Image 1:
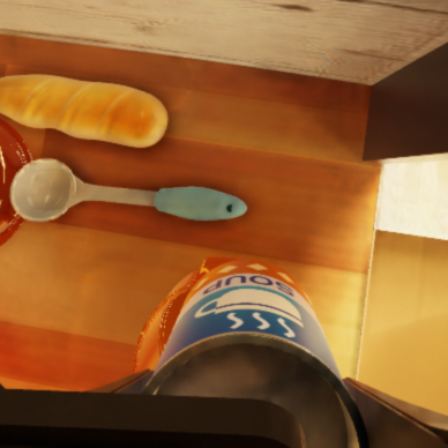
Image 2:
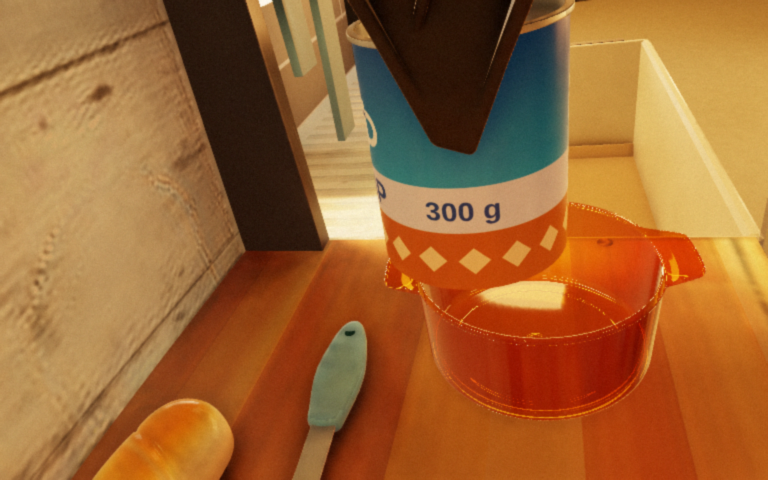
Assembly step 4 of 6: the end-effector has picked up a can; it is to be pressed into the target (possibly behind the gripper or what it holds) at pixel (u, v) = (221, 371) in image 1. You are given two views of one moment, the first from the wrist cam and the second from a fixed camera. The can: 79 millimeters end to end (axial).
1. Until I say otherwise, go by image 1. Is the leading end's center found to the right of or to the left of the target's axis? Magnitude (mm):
10.1 mm right

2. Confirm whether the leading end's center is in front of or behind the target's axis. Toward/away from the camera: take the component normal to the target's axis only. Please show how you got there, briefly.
Image 1: leading end at (248,330), target at (221,371)
Image 2: leading end at (474,237), target at (534,258)
Let g be the gap along the axis, d the offset away from image 1's camera, and s the offset to the right in image 1
s ≈ 10.1 mm
In image 1 it looks -17.9 mm out along the axis: 0.47 g + 0.88 d - 0.04 s = -17.9
In image 2 it looks 7.8 mm out along the axis: 0.82 g + 0.57 s = 7.8
Solving: g = 2.5 mm, d = -21.2 mm
Answer: In front

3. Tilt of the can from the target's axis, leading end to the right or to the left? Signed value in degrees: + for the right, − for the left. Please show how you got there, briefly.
Leading end at (248,330)
30 mm back along its center line: (247,365)
If it were straight, that would be at (246,365)
The difference has a component of 1.6 px to the right
At about 2.56 px/mm, that's 1.6 / 2.56 = 0.6 mm
Its tail end leans asin(0.6 / 30) = 1° that way, so its leading end points to the left
Answer: -1
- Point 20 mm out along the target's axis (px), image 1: (216,398)
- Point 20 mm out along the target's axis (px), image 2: (533,208)
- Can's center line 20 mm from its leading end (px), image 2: (470,189)
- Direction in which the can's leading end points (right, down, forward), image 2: [0.15, 0.85, 0.50]
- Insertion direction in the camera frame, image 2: [0.15, 0.84, 0.52]
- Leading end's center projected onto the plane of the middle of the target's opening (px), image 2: (474,243)
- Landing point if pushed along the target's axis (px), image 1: (248,328)

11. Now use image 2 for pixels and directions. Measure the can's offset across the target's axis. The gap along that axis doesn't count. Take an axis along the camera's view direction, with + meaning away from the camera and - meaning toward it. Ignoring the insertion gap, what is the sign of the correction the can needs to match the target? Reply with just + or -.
-

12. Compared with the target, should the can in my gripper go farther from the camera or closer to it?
It should go closer to the camera.
